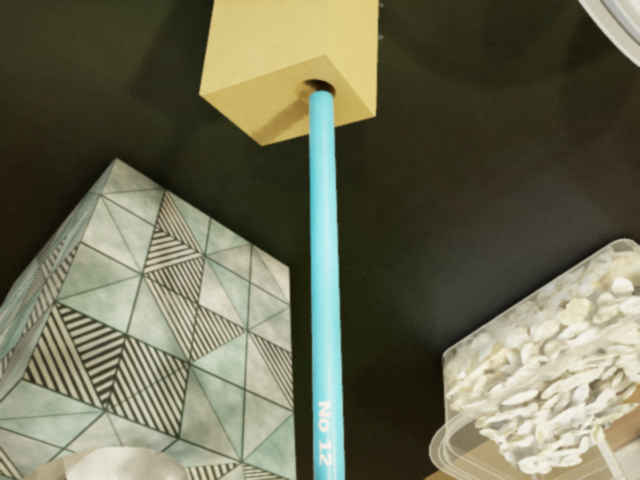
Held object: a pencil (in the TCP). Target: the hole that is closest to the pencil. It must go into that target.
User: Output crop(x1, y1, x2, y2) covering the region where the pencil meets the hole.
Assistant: crop(240, 50, 370, 180)
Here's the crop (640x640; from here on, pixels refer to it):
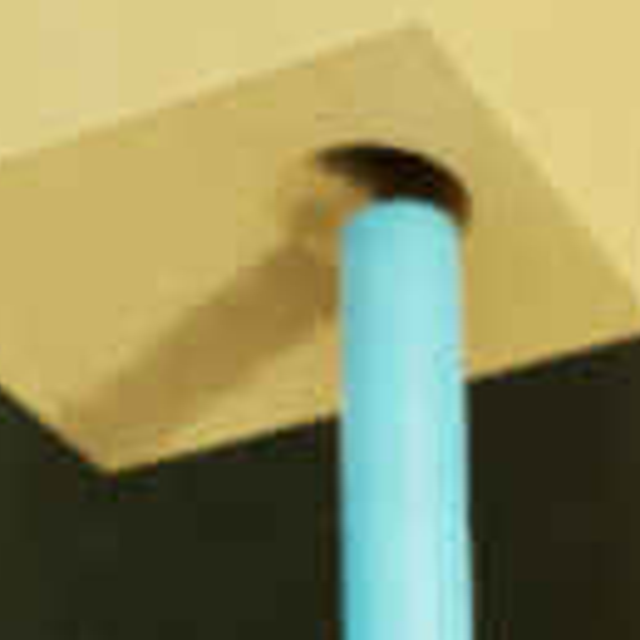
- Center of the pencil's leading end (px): [398, 227]
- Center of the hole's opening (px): [371, 208]
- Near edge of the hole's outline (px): [375, 144]
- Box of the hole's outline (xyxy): [270, 143, 472, 268]
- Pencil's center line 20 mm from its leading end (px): [405, 519]
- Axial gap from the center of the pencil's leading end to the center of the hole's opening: 1.4 mm
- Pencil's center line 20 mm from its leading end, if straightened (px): [379, 515]
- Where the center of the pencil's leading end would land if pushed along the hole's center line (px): [400, 208]
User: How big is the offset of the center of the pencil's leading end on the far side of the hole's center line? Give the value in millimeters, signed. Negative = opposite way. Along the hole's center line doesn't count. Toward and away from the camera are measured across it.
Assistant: -0.2
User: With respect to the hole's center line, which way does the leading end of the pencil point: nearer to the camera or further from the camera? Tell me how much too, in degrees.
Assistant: Nearer, 1°
